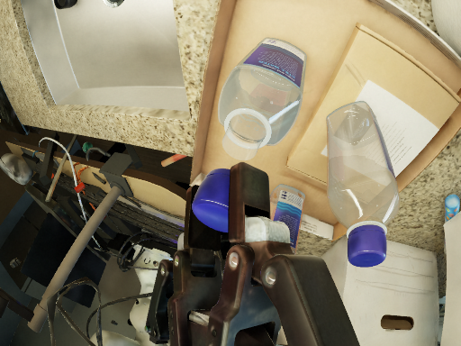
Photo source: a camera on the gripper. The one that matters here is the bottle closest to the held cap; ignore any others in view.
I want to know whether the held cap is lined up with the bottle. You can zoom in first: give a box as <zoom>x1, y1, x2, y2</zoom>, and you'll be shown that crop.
<zoom>180, 100, 320, 240</zoom>
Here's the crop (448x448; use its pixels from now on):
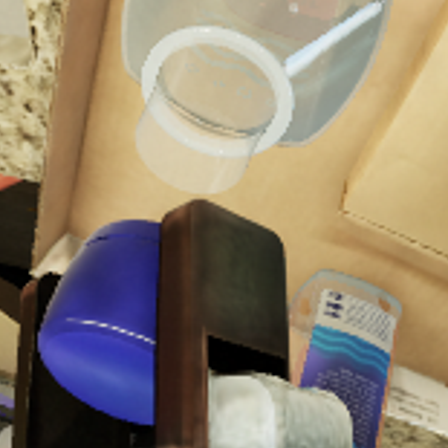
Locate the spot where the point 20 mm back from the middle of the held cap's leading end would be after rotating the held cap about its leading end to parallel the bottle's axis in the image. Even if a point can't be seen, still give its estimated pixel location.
(123, 371)
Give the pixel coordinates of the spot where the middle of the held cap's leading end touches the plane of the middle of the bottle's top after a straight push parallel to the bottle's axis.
(204, 182)
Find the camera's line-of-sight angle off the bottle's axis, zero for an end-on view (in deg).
43 degrees
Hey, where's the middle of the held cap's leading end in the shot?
(163, 278)
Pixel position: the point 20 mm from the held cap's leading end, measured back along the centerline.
(122, 371)
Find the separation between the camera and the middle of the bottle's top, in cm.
13.7 cm
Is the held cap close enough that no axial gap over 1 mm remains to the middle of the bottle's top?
no
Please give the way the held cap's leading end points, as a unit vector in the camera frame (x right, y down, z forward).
[0.32, -0.70, 0.64]
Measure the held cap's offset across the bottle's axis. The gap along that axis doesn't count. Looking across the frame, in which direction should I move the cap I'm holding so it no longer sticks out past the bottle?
To the left.
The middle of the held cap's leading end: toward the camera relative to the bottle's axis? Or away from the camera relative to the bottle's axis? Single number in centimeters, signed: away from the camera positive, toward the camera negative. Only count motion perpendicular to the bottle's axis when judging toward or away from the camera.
0.69
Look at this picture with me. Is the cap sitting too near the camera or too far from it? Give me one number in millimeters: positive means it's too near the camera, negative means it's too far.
-6.9 mm
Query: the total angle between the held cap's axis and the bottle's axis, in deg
1 degree
